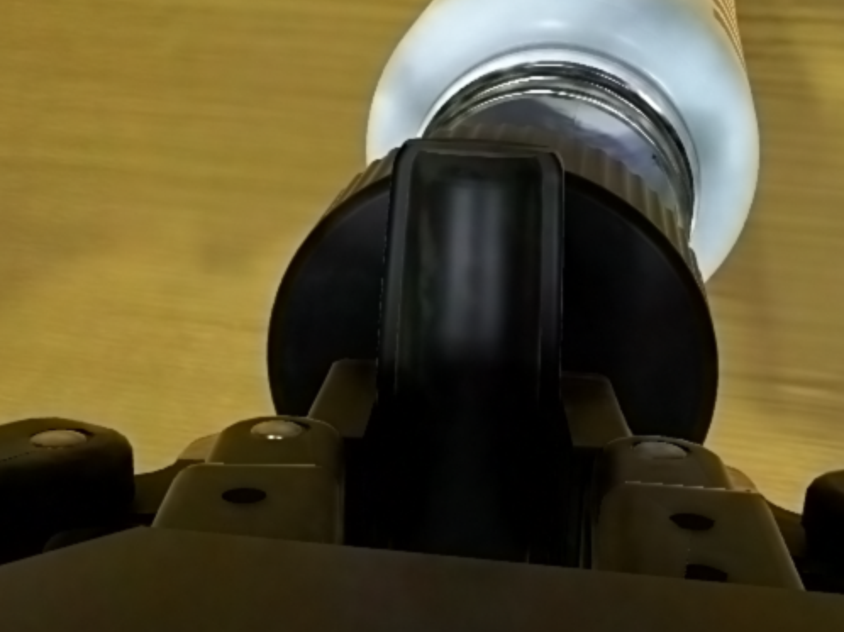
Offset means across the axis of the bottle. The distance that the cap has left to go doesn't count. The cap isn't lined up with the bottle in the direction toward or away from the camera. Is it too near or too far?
Too near

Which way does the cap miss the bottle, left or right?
left

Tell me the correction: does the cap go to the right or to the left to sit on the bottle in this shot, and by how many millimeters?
To the right, 3 millimeters

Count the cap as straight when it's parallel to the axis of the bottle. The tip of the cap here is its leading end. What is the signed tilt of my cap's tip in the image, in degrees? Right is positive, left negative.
-2°

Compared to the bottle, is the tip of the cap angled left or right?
Left.

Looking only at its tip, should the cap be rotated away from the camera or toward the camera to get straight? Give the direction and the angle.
Toward the camera, 5°

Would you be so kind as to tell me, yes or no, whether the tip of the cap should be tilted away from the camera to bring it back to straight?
No

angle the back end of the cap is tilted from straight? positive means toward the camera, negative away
+5°
